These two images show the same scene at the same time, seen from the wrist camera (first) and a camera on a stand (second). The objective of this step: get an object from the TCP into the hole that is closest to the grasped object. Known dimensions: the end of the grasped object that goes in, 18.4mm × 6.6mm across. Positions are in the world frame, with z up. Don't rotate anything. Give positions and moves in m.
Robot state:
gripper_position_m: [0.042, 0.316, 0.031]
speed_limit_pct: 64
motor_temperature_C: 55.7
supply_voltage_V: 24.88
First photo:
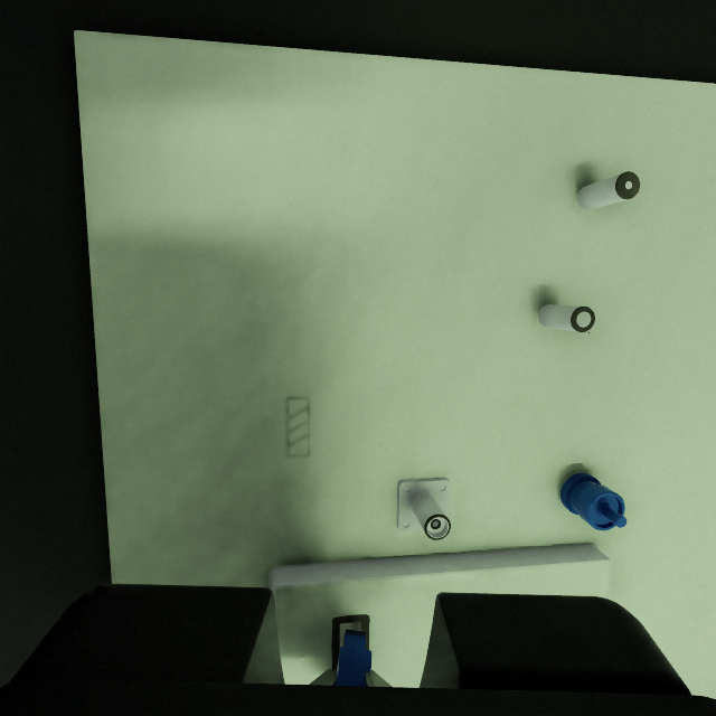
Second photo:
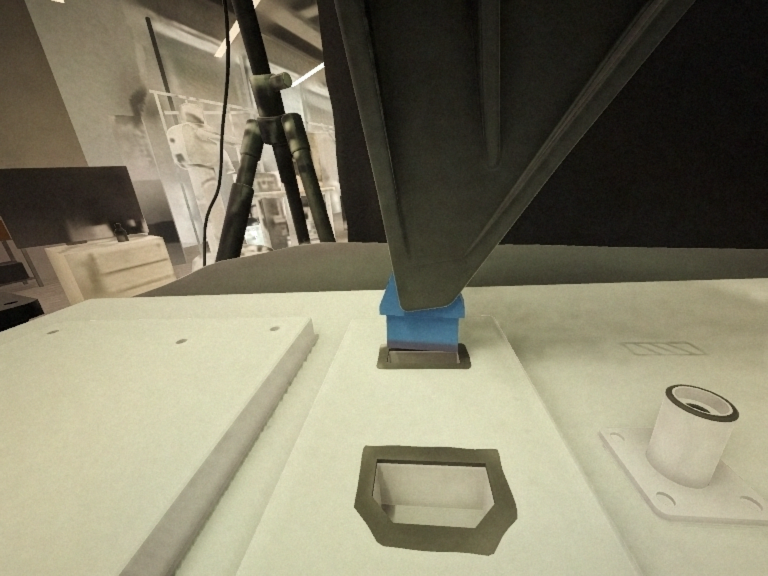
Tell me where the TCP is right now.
[0.042, 0.316, 0.031]
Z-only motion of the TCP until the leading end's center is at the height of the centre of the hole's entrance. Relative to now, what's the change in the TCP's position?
[0.000, 0.000, -0.003]
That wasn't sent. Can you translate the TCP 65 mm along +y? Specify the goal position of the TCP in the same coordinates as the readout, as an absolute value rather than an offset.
[0.042, 0.381, 0.031]
